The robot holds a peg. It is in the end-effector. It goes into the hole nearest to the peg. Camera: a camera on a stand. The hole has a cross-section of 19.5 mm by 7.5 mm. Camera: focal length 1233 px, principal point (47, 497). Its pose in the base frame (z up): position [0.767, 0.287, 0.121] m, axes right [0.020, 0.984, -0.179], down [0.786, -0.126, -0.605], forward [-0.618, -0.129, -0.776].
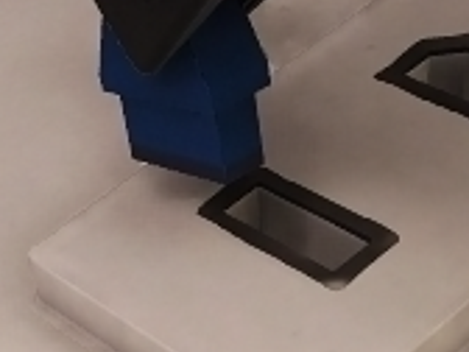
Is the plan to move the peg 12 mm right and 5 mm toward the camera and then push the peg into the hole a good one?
Not yet. Tilt the peg's top 4.2° right and 14.7° toward the camera, pivoting on its lower end. Then make that move, and push it straight in.
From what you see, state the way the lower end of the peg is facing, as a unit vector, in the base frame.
[0.26, 0.05, -0.96]
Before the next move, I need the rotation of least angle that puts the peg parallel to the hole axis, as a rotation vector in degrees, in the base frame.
[-3, 15, 0]
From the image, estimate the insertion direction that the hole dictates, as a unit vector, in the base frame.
[0.00, 0.00, -1.00]
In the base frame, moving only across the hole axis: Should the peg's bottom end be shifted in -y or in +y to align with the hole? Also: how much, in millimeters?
+y, 11 mm
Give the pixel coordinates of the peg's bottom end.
(196, 161)
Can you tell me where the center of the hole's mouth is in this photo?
(294, 224)
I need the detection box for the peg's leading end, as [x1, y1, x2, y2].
[131, 139, 265, 185]
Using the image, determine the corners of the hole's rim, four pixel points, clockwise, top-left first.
(218, 209), (258, 179), (374, 239), (333, 272)
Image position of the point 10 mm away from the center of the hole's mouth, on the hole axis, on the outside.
(292, 159)
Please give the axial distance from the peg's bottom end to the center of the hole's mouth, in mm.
7 mm
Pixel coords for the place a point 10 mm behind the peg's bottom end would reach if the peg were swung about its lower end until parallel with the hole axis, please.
(189, 93)
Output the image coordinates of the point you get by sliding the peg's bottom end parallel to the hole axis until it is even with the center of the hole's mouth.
(201, 207)
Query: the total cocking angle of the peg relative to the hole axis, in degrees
15.3°
